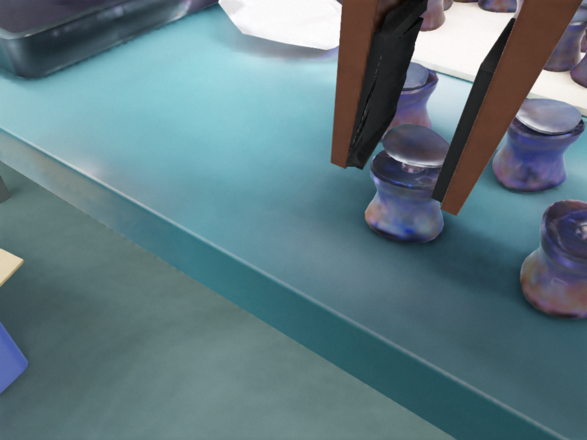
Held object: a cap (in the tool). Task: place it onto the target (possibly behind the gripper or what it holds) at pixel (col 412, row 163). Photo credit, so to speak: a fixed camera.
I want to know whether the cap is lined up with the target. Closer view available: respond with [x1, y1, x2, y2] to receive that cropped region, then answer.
[340, 40, 530, 230]
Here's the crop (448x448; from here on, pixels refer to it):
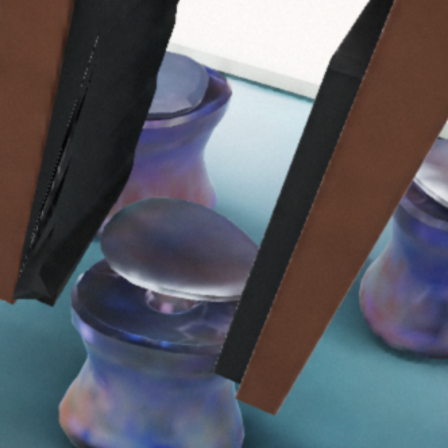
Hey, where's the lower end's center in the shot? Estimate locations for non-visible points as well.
(182,253)
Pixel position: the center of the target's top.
(170,290)
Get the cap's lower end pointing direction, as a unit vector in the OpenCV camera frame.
[-0.12, 0.73, 0.68]
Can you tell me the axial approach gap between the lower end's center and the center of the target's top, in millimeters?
5
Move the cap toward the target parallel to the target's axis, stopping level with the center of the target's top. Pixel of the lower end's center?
(176,290)
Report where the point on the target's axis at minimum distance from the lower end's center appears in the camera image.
(176,253)
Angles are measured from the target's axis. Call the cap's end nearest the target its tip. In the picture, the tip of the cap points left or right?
left
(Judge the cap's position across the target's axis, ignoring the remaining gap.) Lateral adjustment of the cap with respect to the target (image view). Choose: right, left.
Left
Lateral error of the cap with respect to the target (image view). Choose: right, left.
Right
